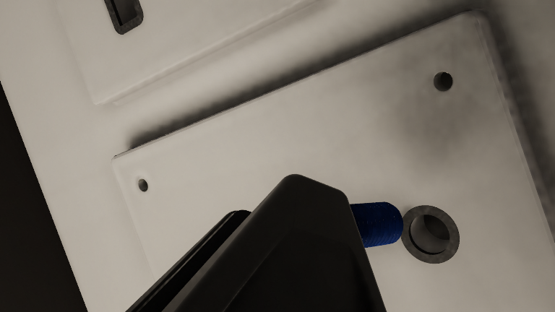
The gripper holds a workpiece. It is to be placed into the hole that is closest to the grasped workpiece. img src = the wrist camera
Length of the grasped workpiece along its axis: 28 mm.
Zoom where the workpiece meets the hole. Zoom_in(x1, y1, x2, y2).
zoom_in(320, 130, 480, 290)
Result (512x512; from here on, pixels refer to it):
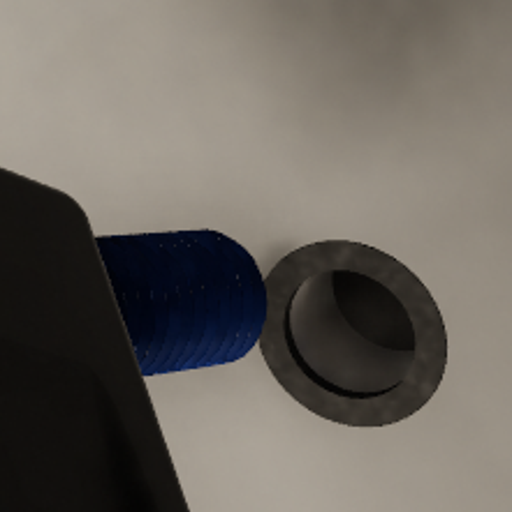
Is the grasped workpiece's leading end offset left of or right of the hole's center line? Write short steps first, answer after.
Leading end at (208, 297), hole at (348, 334)
Gap along the axis ≈ 12.9 mm
Pushed straight in, it lands at (288, 234)
Its miss has a component of 67.5 px left
Scale that way ≈ 15.15 px/mm
Offset = 67.5 / 15.15 = 4.5 mm
Final answer: Left
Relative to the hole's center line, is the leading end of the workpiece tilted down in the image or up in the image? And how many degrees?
13 degrees down
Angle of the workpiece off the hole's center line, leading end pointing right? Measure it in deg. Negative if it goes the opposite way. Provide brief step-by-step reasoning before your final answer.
Leading end at (208, 297)
10 mm back along its center line: (110, 308)
If it were straight, that would be at (136, 354)
The difference has a component of 31.0 px left
At about 16.74 px/mm, that's 31.0 / 16.74 = 1.9 mm
Its tail end leans asin(1.9 / 10) = 11° that way, so its leading end points right
Final answer: 11
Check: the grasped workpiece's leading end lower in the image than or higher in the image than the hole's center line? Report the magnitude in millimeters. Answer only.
6.0 mm higher
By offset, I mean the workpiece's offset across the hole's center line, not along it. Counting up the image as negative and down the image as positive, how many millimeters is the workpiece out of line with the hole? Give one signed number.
-6.0 mm
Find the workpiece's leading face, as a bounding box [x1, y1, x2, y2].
[151, 229, 268, 365]
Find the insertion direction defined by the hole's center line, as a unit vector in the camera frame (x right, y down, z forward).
[0.54, -0.23, 0.81]
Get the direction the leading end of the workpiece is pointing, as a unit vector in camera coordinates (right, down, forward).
[0.68, 0.02, 0.74]
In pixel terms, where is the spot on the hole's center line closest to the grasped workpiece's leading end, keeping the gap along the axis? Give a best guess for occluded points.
(273, 407)
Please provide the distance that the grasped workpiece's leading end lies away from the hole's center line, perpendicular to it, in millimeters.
7.5
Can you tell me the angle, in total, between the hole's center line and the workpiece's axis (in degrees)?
17
